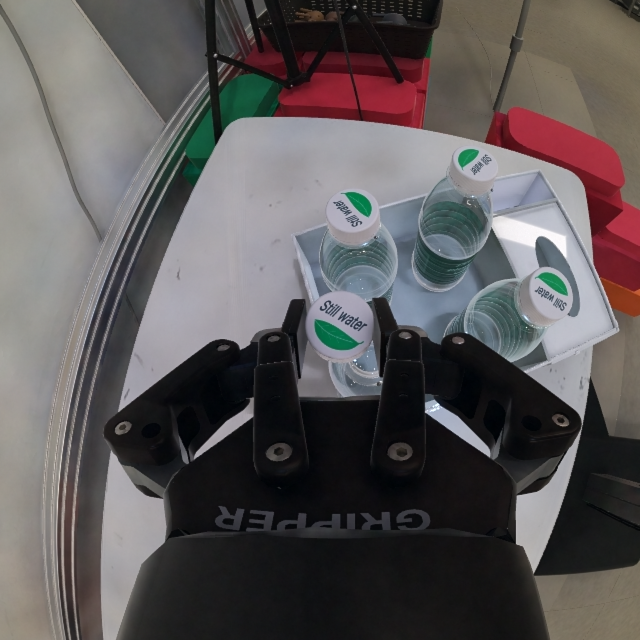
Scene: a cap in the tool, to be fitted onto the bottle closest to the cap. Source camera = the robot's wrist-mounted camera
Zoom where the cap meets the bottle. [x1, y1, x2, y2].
[240, 240, 400, 400]
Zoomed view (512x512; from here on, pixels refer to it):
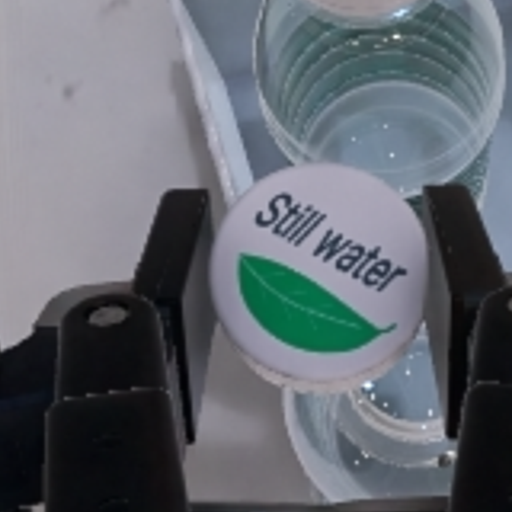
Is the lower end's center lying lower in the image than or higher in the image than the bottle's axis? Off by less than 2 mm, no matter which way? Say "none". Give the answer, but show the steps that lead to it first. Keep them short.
Lower end at [321, 288], bottle at [417, 353]
Gap along the axis ≈ 6.1 mm
Pushed straight on, it lands at [325, 295]
Its miss has a component of 60.3 px up in the image
Scale that way ≈ 6.23 px/mm
Offset = 60.3 / 6.23 = 9.7 mm
Final answer: higher
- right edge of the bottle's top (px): [499, 350]
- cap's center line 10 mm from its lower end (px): [320, 275]
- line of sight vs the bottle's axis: 8°
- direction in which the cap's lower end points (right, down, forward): [0.07, 0.21, 0.98]
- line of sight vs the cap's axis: 10°
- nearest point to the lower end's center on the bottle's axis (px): [417, 347]
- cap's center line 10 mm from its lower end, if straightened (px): [314, 274]
